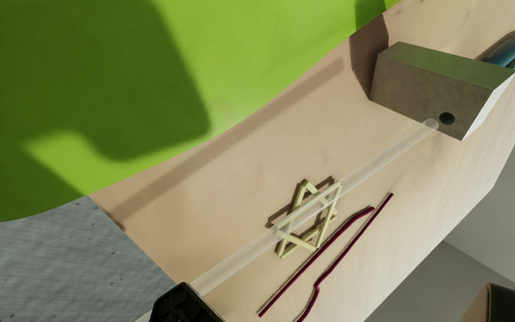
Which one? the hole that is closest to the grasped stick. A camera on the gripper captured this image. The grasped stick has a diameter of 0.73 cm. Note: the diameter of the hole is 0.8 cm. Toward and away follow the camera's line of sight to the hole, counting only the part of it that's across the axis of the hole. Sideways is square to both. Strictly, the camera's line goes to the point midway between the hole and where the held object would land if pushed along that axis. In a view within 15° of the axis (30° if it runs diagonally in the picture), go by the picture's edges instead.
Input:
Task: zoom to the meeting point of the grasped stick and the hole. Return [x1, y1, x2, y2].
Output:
[390, 70, 490, 170]
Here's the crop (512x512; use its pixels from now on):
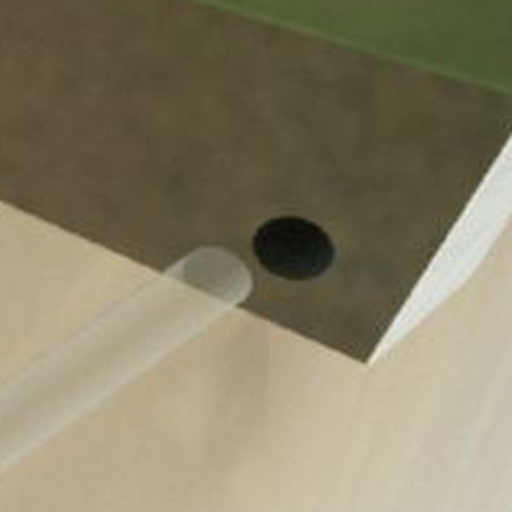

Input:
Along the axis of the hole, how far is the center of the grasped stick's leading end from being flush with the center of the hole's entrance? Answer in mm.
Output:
10.9 mm

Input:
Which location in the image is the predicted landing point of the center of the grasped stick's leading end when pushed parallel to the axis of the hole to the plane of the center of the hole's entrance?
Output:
[274, 229]

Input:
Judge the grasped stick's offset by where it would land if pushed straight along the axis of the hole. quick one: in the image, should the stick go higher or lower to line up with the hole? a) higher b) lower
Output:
b

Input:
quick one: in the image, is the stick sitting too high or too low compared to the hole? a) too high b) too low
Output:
a

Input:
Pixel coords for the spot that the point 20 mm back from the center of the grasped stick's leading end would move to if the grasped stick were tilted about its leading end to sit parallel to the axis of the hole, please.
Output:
[102, 368]

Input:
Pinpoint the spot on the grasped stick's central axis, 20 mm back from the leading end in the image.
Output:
[89, 365]

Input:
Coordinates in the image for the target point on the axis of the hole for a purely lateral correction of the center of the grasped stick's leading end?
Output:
[234, 296]

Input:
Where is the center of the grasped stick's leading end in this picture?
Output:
[216, 276]

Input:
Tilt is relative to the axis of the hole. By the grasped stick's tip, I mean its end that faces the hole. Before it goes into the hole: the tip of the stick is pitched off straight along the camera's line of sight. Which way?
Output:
Toward the lens

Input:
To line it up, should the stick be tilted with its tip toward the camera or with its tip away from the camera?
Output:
Tilt it 2.5° with its tip away from the camera.

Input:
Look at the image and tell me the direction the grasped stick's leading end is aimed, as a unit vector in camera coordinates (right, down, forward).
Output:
[0.83, -0.51, 0.21]

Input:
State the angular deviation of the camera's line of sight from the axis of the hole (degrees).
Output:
38.6

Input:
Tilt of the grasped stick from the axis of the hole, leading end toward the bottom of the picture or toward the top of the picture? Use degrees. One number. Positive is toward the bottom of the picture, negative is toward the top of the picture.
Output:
2.9

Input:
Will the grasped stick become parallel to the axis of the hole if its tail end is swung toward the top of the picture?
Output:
no

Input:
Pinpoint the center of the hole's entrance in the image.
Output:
[292, 248]

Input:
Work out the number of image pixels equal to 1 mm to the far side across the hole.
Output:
8.5
